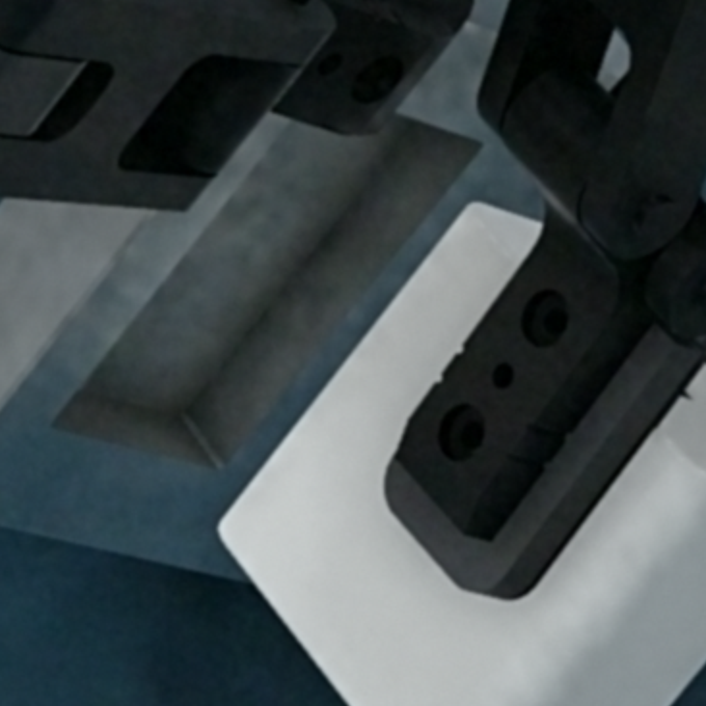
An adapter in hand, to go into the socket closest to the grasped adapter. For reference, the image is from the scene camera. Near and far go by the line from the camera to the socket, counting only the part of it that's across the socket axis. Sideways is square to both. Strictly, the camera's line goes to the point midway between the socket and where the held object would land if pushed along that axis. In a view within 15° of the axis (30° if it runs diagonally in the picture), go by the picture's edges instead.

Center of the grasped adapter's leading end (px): [402, 378]
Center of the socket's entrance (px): [268, 284]
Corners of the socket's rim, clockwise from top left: [318, 85], [486, 143], [221, 470], [47, 427]
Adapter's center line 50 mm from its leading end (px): [637, 663]
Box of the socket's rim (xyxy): [47, 85, 486, 470]
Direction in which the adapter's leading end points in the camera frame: [-0.51, -0.62, 0.60]
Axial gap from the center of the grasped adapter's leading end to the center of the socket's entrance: 19.2 mm
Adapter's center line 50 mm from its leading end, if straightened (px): [632, 672]
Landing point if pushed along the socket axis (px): [319, 273]
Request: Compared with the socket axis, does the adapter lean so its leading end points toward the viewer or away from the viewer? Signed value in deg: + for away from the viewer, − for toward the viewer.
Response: 1
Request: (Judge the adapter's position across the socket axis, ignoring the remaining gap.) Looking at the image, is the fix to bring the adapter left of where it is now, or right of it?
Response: The fix is to bring it left.
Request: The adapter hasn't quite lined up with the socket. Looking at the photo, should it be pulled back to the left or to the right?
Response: It should be pulled back to the left.
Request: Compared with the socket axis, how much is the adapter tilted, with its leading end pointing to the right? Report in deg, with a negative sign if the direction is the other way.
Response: -1
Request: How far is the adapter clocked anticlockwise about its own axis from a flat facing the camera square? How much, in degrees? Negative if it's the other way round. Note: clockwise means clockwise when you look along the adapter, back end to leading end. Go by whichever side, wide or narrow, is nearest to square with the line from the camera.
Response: 21
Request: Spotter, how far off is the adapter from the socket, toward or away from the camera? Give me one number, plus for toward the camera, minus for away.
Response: -4.7 mm
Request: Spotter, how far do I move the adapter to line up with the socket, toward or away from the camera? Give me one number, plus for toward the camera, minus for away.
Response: +4.7 mm
